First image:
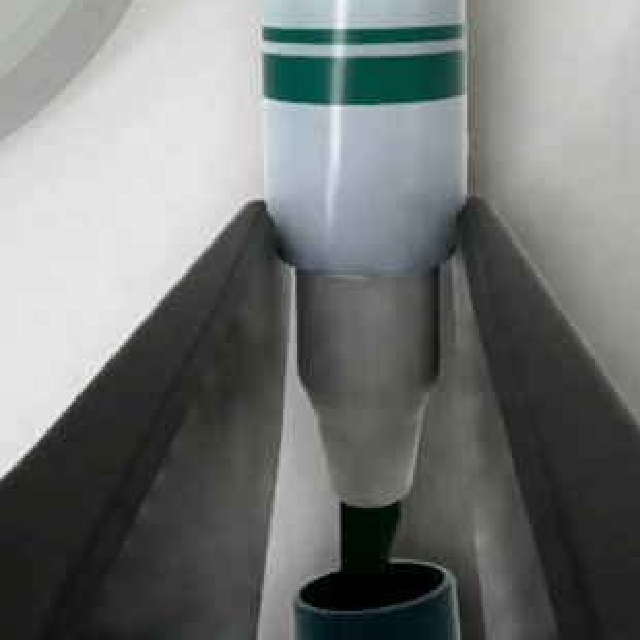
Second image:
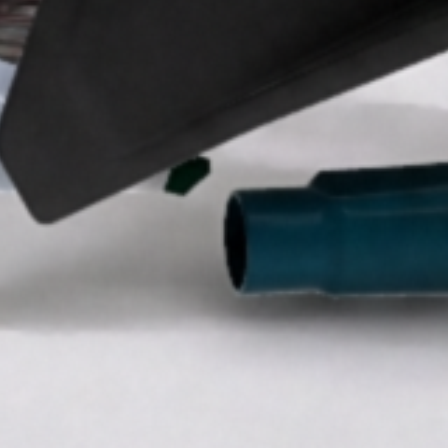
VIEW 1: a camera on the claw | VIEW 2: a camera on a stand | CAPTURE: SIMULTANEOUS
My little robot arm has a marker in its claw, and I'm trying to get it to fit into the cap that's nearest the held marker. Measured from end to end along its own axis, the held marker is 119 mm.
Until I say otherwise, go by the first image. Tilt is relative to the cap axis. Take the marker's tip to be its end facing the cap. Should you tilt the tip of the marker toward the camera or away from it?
toward
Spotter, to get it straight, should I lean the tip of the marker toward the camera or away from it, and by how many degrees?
Toward the camera, 16°
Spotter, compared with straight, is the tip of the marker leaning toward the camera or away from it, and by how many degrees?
Away from the camera, 16°
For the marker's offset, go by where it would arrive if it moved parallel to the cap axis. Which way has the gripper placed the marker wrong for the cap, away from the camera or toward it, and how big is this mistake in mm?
Toward the camera, 9 mm.
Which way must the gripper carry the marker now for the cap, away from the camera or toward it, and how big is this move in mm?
Away from the camera, 9 mm.
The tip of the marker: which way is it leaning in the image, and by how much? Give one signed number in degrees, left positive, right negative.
4°
